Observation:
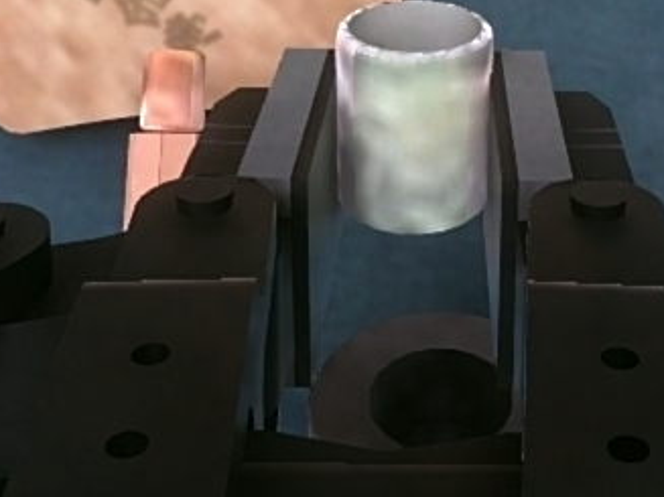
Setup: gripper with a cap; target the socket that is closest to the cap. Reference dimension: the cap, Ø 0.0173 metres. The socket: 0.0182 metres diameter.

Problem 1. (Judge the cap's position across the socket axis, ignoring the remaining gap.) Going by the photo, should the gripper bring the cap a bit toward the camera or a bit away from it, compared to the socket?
A bit away from the camera, 2.3 mm.

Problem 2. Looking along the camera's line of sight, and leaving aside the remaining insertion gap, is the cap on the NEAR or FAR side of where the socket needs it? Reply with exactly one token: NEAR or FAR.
NEAR

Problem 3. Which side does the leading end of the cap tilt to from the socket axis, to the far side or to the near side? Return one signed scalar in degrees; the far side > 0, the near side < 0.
-6

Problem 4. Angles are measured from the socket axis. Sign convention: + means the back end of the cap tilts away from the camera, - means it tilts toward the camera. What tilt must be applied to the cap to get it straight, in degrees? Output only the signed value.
-6

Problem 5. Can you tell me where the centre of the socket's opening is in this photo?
x=440, y=398

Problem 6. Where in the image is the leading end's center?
x=412, y=198

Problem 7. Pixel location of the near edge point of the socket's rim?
x=440, y=453

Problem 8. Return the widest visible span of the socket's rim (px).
144 px

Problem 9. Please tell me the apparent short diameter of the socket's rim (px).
104 px

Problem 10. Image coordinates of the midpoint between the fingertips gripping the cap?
x=413, y=150

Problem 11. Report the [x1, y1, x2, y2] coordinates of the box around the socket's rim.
[368, 348, 512, 452]

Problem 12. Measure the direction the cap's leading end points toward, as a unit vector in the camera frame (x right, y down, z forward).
[-0.02, 0.95, 0.30]

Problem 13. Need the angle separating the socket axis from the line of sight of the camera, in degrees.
47 degrees

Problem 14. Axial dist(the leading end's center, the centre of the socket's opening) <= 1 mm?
no

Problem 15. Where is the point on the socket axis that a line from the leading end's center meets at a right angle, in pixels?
x=442, y=187

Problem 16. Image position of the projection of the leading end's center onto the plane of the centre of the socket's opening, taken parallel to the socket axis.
x=412, y=411
